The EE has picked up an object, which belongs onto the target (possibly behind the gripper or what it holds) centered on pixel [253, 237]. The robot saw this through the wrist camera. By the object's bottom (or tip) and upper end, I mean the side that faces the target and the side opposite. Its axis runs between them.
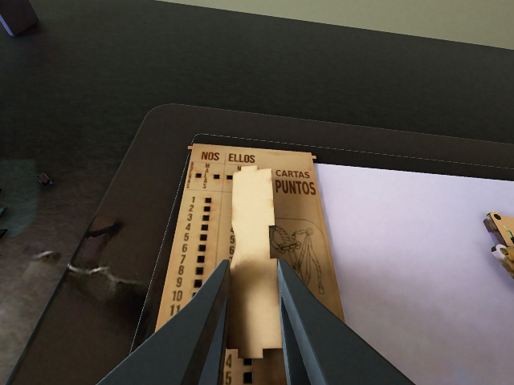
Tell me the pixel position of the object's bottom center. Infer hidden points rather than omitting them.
(253, 244)

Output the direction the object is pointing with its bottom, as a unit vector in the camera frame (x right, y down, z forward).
[0.12, 0.50, 0.86]

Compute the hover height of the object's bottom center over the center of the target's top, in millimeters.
10.8 mm

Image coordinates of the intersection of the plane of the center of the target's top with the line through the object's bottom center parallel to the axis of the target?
(251, 253)

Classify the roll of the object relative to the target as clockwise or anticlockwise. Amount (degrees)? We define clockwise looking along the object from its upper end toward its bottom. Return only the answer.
anticlockwise, 0.3 degrees

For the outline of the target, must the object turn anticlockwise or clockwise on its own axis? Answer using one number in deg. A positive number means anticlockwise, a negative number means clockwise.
-0.3

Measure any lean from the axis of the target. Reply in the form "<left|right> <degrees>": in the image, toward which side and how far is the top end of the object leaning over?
left 11.5

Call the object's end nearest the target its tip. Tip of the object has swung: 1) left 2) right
2

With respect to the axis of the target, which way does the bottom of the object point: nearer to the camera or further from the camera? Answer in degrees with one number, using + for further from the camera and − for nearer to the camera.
8.3

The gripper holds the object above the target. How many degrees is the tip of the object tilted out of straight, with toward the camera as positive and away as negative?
-8.3°

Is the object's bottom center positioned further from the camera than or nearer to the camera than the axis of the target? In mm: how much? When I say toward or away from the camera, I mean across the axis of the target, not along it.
nearer, 8.9 mm

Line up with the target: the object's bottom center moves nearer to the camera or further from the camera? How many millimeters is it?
further, 8.9 mm
